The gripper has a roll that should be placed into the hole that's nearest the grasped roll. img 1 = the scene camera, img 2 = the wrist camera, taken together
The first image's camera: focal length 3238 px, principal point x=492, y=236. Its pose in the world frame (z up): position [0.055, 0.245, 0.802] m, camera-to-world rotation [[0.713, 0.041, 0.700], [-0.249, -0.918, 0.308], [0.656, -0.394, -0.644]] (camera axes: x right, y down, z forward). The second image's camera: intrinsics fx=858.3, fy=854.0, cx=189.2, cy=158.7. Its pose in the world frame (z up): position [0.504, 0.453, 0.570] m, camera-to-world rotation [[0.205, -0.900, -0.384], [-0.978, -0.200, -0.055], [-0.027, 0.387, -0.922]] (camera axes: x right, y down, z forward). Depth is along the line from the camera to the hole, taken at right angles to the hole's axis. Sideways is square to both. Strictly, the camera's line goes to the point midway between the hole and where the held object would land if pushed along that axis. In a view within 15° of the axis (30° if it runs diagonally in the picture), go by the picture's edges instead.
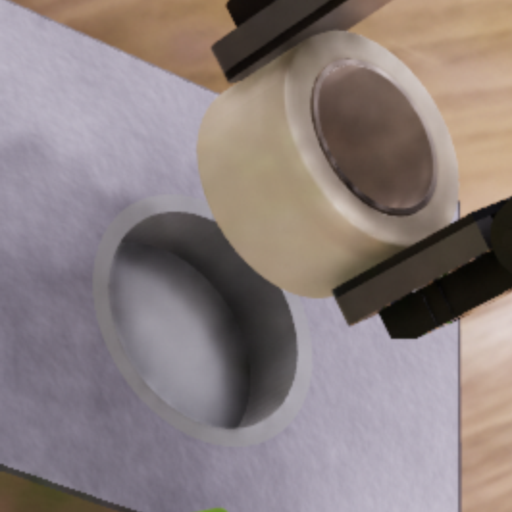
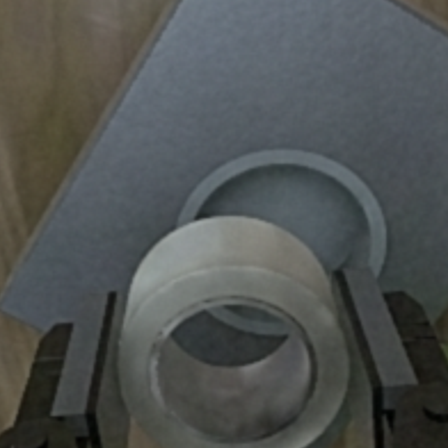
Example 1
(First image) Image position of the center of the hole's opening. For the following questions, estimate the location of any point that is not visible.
x=205, y=319
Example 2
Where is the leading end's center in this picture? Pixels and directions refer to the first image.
x=283, y=192
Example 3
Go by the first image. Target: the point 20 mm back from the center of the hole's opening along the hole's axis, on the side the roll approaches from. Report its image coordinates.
x=275, y=274
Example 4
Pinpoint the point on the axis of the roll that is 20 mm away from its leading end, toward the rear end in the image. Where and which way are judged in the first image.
x=363, y=143
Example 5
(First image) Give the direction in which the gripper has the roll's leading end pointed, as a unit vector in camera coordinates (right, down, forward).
[-0.71, 0.40, 0.58]
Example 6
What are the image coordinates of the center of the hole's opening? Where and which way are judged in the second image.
x=279, y=246
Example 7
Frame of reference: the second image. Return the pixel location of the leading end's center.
x=229, y=308
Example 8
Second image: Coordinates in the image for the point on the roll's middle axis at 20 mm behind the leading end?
x=232, y=363
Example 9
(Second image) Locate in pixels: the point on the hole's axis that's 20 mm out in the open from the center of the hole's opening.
x=286, y=293
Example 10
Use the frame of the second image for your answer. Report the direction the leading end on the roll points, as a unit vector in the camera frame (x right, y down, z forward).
[0.02, -0.31, 0.95]
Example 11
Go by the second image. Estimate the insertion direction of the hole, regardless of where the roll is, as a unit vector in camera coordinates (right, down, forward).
[0.03, -0.39, 0.92]
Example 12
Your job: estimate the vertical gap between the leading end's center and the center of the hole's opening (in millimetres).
28.0 mm
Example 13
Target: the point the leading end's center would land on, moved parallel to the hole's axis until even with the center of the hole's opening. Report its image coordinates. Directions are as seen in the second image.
x=227, y=240
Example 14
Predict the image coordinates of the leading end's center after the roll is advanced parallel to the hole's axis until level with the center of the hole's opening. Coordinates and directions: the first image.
x=185, y=256
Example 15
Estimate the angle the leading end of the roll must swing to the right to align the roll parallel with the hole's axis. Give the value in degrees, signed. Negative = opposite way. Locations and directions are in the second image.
1
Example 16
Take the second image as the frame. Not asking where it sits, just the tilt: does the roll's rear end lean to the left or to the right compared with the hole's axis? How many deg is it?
right, 1°
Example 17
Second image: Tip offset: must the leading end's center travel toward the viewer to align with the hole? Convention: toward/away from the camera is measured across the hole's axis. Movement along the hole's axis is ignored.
no
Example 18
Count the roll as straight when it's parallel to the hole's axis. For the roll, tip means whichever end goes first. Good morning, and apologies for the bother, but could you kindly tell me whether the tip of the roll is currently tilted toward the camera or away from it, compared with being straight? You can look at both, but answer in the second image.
Away
